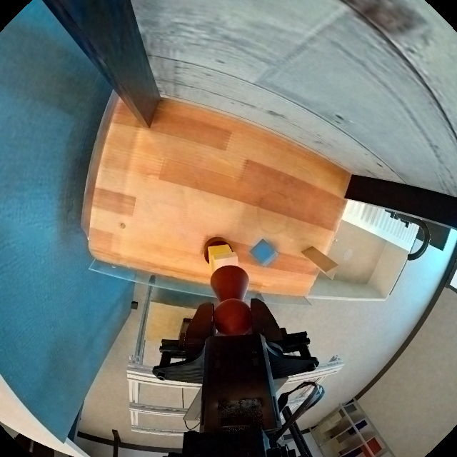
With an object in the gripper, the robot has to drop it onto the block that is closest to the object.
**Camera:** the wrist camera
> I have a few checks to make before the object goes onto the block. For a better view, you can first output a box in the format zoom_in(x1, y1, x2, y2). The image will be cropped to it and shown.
zoom_in(160, 220, 310, 370)
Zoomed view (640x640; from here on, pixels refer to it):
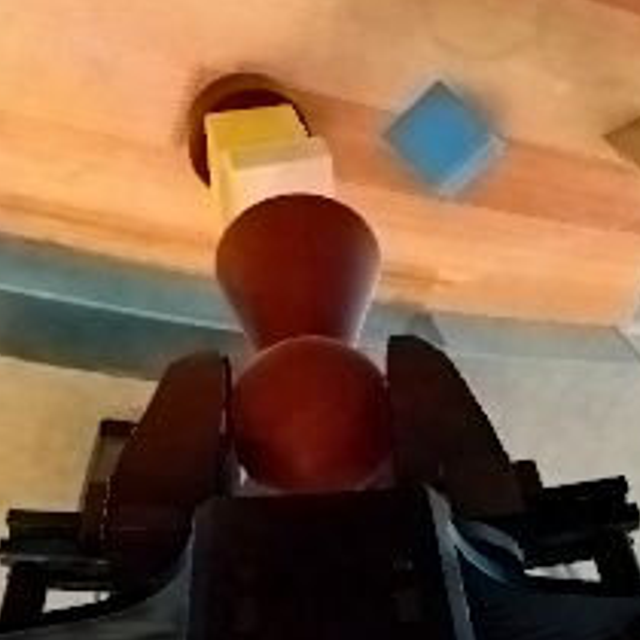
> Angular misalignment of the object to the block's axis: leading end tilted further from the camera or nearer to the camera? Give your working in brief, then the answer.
If it were straight, the object would be seen about 35° from end-on
It's seen about 32° from end-on
Its back end leans 35 - 32 = 3° nearer to the camera, so its leading end points further from the camera
=> further
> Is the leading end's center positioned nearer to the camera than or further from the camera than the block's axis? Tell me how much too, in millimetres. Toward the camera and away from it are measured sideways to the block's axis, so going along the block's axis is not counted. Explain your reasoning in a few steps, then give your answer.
Leading end at (297, 263), block at (286, 207)
Gap along the axis ≈ 42.4 mm
Pushed straight on, it lands at (266, 182)
Its miss has a component of 30.2 px nearer to the camera
Scale that way ≈ 3.06 px/mm
Offset = 30.2 / 3.06 = 9.9 mm
=> nearer, 9.9 mm
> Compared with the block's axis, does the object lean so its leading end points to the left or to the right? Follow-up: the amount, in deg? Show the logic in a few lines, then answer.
Leading end at (297, 263)
50 mm back along its center line: (308, 401)
If it were straight, that would be at (351, 400)
The difference has a component of 40.3 px to the left
At about 5.27 px/mm, that's 40.3 / 5.27 = 7.6 mm
Its back end leans asin(7.6 / 50) = 9° that way, so its leading end points to the right
=> right, 9°
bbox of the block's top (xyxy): [231, 154, 337, 257]
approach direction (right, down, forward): [-0.20, -0.31, 0.93]
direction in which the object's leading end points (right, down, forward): [-0.03, -0.30, 0.95]
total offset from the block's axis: 10.2 mm
